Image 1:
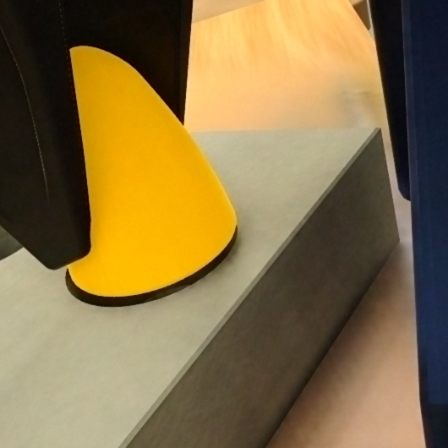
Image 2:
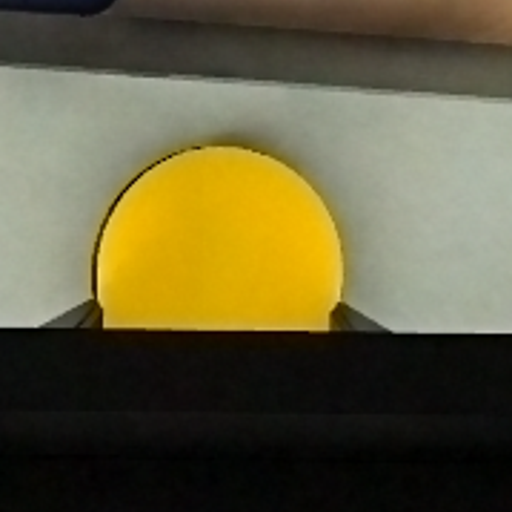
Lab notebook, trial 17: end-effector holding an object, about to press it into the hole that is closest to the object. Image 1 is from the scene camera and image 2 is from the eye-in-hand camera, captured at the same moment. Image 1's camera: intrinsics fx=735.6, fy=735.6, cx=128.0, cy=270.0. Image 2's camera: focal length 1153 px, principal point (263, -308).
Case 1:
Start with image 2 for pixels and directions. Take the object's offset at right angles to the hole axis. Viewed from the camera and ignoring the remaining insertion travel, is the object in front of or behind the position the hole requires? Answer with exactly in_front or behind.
in_front
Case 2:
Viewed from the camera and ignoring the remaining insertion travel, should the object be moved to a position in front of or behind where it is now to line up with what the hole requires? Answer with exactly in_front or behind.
behind
